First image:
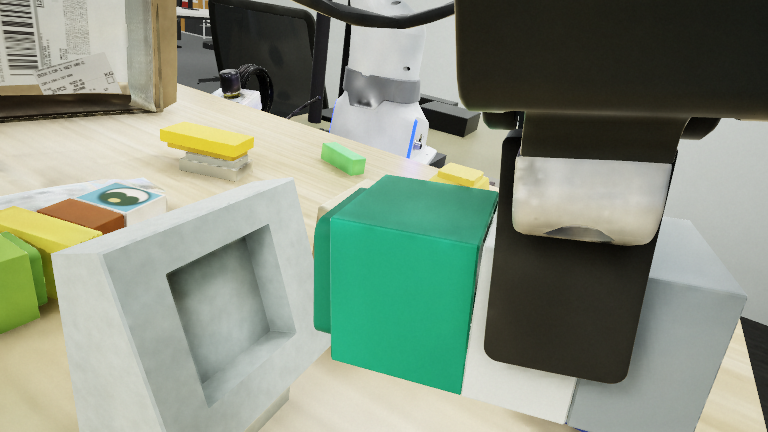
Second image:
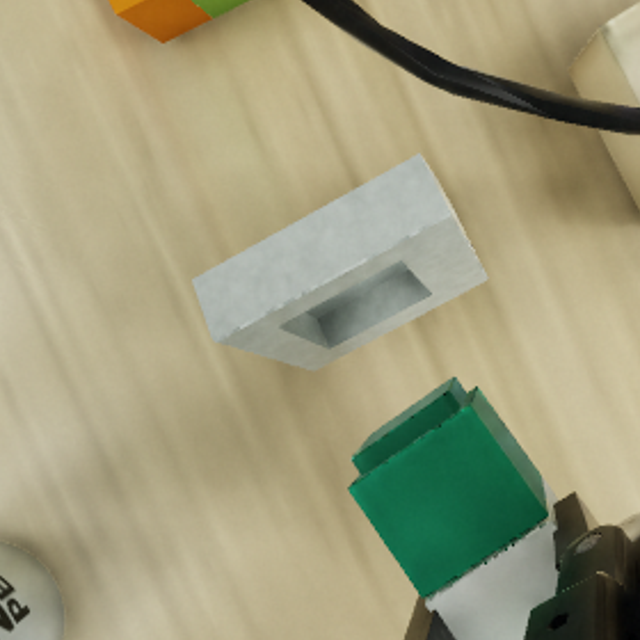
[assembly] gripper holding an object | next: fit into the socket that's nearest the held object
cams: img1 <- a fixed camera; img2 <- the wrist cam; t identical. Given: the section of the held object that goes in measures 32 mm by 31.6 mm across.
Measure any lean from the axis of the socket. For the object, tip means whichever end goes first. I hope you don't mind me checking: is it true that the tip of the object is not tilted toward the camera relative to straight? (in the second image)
No
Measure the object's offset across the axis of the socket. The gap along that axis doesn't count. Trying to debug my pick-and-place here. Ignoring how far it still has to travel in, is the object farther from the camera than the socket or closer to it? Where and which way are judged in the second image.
Closer
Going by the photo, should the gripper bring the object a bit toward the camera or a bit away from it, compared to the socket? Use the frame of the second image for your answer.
A bit away from the camera, 14.0 mm.
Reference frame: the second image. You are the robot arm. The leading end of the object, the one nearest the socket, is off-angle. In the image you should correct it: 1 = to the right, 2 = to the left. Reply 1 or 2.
1
